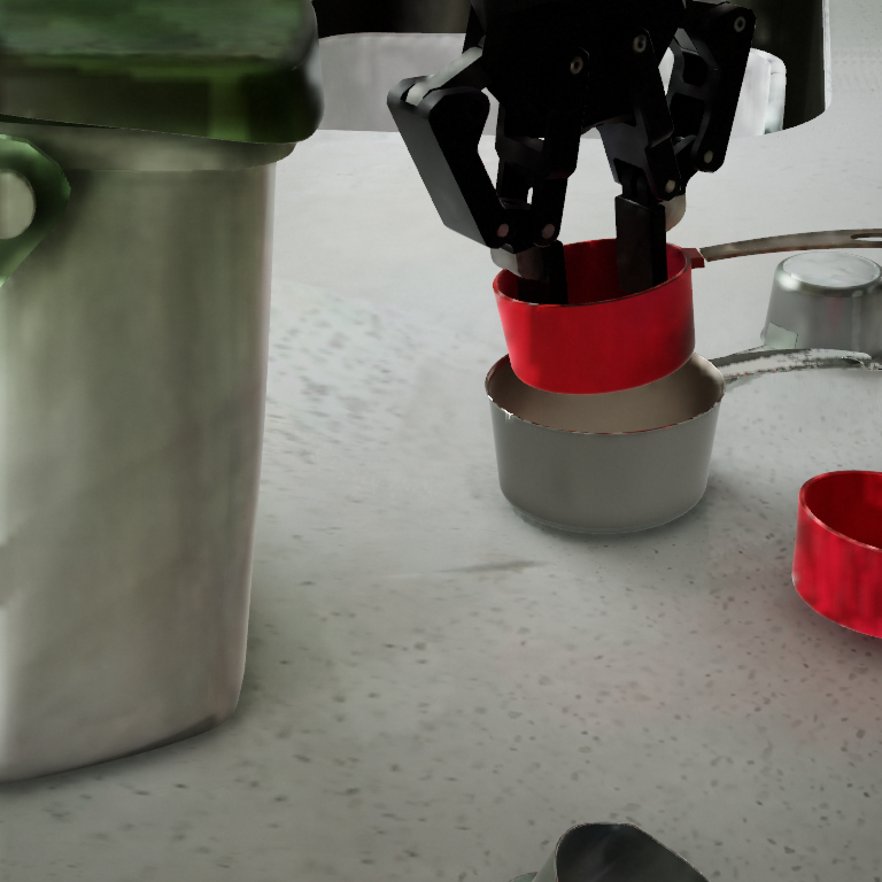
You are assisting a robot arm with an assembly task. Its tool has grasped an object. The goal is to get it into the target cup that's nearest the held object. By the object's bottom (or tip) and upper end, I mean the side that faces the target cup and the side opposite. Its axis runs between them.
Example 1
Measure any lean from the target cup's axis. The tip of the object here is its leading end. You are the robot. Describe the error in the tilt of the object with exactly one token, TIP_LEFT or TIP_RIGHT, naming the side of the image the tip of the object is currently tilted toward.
TIP_RIGHT

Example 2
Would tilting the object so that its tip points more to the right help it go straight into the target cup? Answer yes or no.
no

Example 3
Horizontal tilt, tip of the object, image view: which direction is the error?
Right

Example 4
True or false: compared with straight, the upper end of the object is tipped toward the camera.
False
